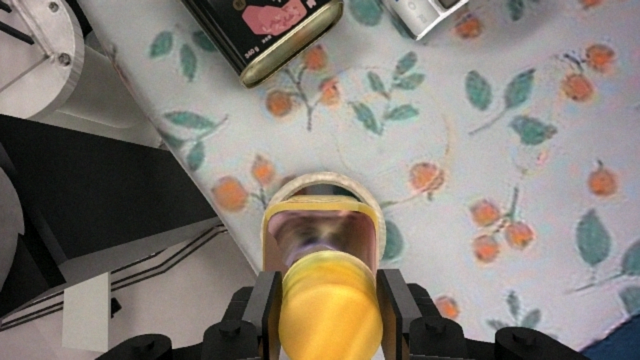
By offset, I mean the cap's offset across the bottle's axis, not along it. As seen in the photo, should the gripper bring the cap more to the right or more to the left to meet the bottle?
It should bring it more to the left.
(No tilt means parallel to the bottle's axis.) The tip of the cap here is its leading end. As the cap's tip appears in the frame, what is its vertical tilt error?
Tip tilted up
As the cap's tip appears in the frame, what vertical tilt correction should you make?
Tip tilted down
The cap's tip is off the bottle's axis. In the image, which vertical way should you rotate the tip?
Down
